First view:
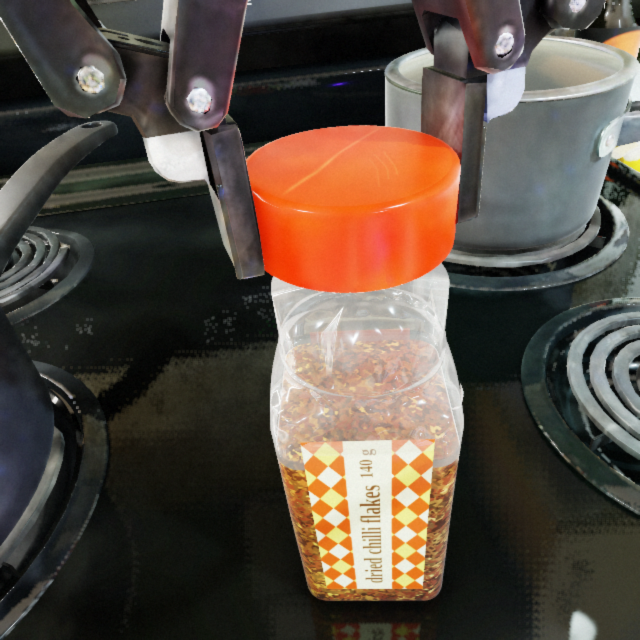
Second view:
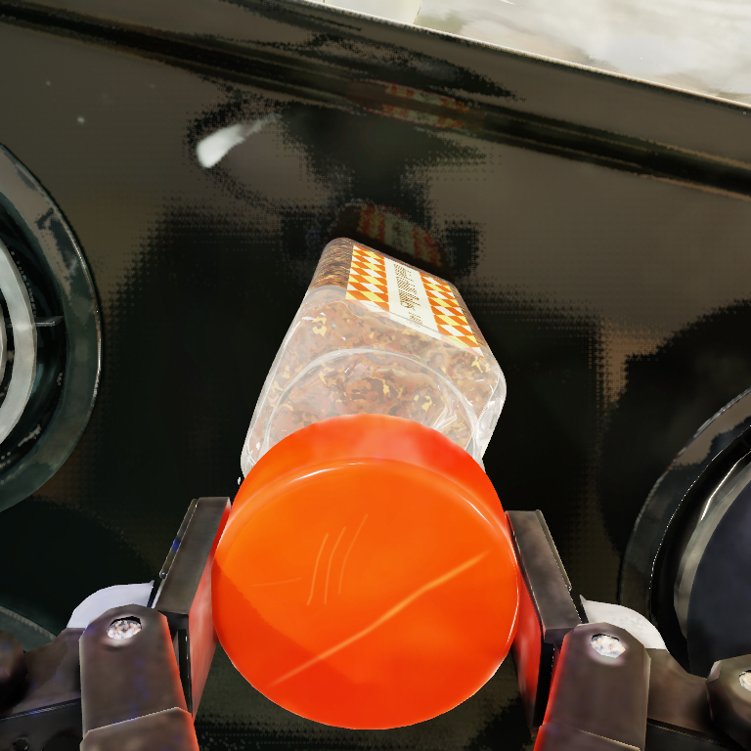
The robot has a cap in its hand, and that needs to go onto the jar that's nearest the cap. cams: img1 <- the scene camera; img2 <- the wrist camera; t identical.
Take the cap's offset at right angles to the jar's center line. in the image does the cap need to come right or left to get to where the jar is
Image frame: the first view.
right
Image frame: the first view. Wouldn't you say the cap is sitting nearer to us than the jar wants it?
No
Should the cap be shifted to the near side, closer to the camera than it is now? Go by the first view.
Yes
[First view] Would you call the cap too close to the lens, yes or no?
No
